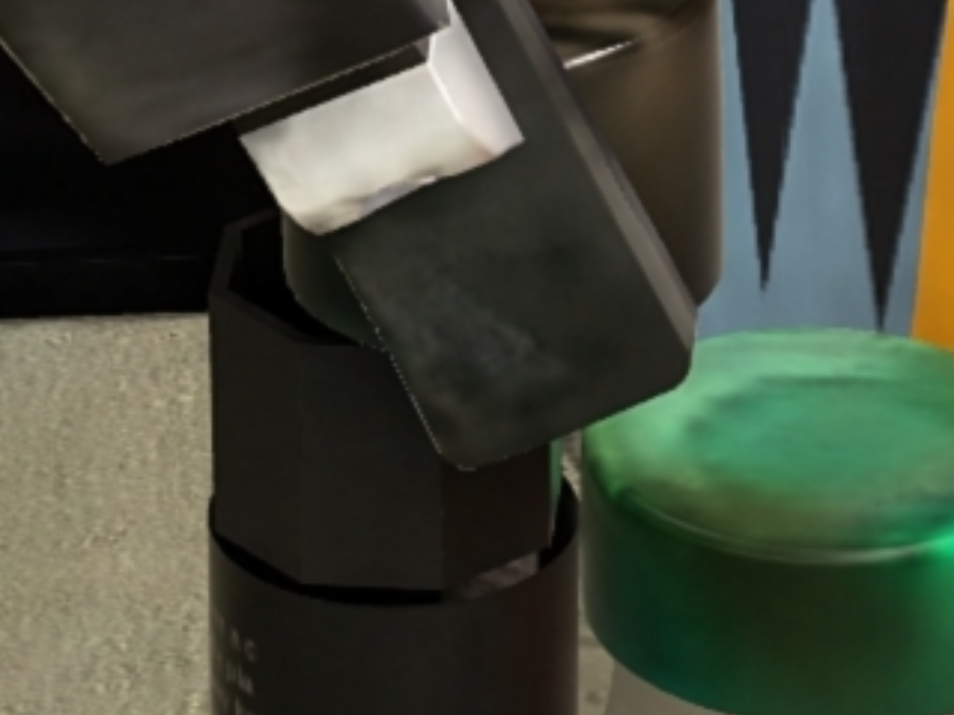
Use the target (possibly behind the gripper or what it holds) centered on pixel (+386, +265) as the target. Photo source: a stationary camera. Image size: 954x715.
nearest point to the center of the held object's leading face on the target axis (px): (385, 214)
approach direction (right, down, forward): [0.01, 0.88, 0.47]
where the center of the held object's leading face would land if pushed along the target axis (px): (504, 314)

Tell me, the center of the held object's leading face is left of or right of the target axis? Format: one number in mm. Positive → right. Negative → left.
9.3

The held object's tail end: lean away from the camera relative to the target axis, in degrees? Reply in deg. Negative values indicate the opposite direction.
0

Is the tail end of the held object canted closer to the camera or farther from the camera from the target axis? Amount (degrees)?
0°
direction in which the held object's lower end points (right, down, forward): [0.03, 0.88, 0.47]
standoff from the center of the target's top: 4.5 mm
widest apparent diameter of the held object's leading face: 440 px
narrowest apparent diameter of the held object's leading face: 205 px

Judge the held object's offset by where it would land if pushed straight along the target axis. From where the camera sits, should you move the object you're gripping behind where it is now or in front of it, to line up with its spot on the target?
Behind

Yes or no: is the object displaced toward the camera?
Yes
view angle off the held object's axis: 62°
